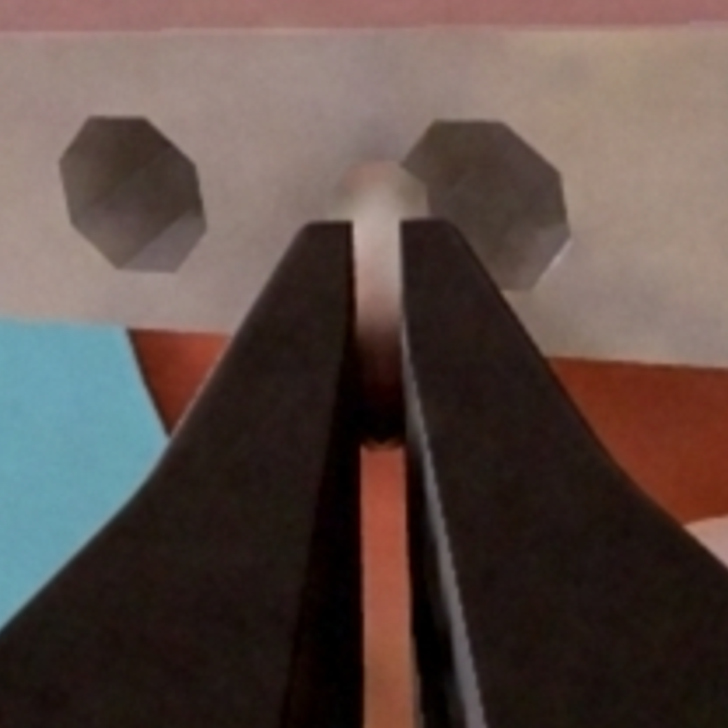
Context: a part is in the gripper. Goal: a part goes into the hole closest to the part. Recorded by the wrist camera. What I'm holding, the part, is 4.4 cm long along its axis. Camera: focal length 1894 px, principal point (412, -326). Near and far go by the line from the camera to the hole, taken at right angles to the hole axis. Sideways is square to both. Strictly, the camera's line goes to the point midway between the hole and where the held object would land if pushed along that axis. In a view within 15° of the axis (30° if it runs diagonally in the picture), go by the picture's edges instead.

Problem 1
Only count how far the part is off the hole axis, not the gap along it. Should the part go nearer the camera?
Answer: Yes
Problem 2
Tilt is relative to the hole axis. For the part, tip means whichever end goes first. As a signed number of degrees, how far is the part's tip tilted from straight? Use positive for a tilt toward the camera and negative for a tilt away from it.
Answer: -26°
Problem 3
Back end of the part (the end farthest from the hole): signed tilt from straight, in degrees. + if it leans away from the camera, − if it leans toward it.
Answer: -26°
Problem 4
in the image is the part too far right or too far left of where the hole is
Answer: too far left
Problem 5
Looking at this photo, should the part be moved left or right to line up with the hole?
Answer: It should be moved right.
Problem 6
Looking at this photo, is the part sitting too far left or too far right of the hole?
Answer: It's sitting too far left.
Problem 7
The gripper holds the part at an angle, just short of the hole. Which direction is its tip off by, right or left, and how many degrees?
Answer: Left, 11 degrees
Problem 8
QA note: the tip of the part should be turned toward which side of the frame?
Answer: Right
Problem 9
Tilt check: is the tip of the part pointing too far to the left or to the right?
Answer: left
